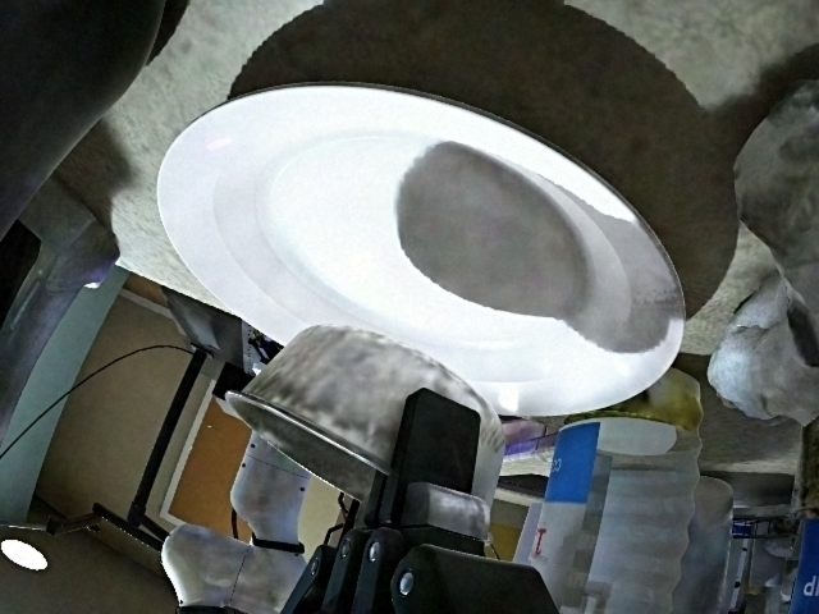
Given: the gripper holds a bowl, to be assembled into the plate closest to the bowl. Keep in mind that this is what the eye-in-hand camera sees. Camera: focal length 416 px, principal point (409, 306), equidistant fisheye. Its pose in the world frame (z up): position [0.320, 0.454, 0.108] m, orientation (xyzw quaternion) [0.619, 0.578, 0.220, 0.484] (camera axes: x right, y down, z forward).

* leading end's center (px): (400, 392)
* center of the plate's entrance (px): (395, 323)
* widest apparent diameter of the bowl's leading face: 212 px
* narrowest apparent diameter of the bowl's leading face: 81 px
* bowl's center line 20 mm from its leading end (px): (377, 433)
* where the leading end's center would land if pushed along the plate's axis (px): (420, 330)
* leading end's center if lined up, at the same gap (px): (374, 384)
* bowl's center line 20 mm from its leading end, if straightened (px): (385, 438)
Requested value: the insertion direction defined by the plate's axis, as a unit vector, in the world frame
[0.00, 0.00, -1.00]
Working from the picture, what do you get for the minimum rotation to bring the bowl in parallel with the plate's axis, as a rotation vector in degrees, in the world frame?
[-7, 10, 0]
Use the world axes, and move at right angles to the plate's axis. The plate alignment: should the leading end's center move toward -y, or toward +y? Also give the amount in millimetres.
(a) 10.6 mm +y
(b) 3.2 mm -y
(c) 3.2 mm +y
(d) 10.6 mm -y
d
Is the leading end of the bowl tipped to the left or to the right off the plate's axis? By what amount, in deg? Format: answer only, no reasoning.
11° right
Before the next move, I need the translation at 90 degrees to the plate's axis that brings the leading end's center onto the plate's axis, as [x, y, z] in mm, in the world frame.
[-2.9, -10.6, 0.0]
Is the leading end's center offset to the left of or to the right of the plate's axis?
right
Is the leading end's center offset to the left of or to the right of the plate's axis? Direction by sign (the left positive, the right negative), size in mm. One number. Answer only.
-10.9
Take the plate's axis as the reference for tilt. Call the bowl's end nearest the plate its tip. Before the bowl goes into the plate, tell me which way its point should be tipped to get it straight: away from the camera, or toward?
Toward
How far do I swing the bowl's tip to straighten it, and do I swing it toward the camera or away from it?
7°, toward the camera
